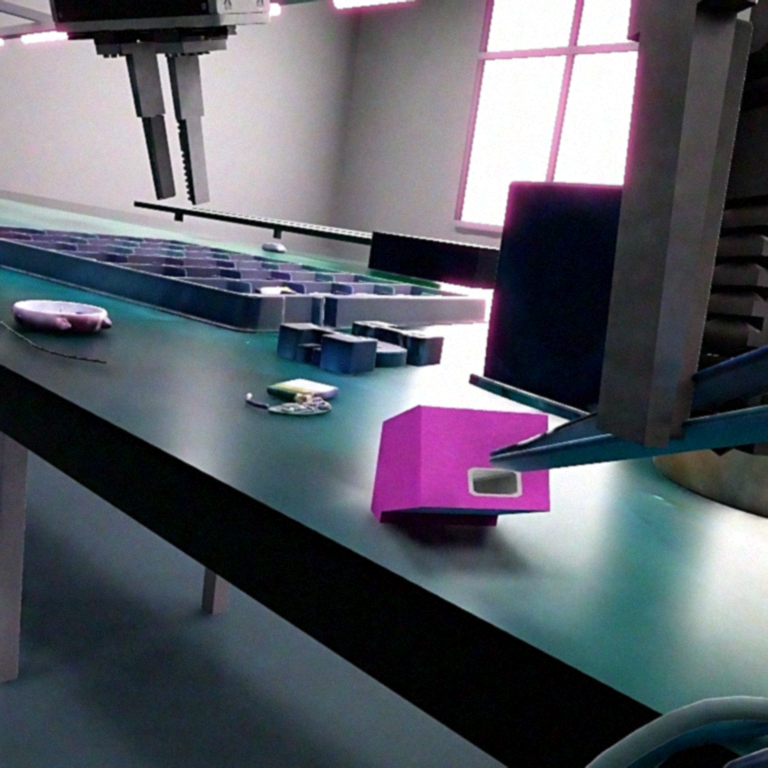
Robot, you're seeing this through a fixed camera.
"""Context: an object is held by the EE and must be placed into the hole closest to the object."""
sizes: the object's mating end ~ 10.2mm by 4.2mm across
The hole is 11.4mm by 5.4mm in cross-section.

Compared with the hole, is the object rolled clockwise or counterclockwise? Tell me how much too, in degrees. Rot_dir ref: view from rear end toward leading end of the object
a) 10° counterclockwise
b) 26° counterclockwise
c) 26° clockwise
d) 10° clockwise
d
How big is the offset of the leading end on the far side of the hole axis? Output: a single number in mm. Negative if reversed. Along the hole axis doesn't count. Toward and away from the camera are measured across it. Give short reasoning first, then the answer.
Leading end at [503, 462], hole at [495, 482]
Gap along the axis ≈ 14.7 mm
Pushed straight in, it lands at [475, 467]
Its miss has a component of 16.5 px closer to the camera
Scale that way ≈ 3.93 px/mm
Offset = 16.5 / 3.93 = 4.2 mm
=> -4.2
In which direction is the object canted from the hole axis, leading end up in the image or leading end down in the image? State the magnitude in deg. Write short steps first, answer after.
Leading end at [503, 462]
50 mm back along its center line: [640, 429]
If it were straight, that would be at [643, 432]
The difference has a component of 3.8 px up in the image
At about 6.49 px/mm, that's 3.8 / 6.49 = 0.6 mm
Its rear end leans asin(0.6 / 50) = 1° that way, so its leading end points down in the image
=> Down, 1°
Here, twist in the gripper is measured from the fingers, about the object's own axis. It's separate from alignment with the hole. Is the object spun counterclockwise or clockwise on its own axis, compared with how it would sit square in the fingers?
Clockwise
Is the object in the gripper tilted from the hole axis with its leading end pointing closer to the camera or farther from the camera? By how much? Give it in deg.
0°
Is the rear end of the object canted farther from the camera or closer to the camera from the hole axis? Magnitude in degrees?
0°
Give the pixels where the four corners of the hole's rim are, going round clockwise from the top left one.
[472, 469], [517, 471], [517, 494], [472, 493]
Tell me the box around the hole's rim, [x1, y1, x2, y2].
[472, 469, 517, 494]
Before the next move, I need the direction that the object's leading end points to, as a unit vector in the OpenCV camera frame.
[-0.29, 0.19, 0.94]
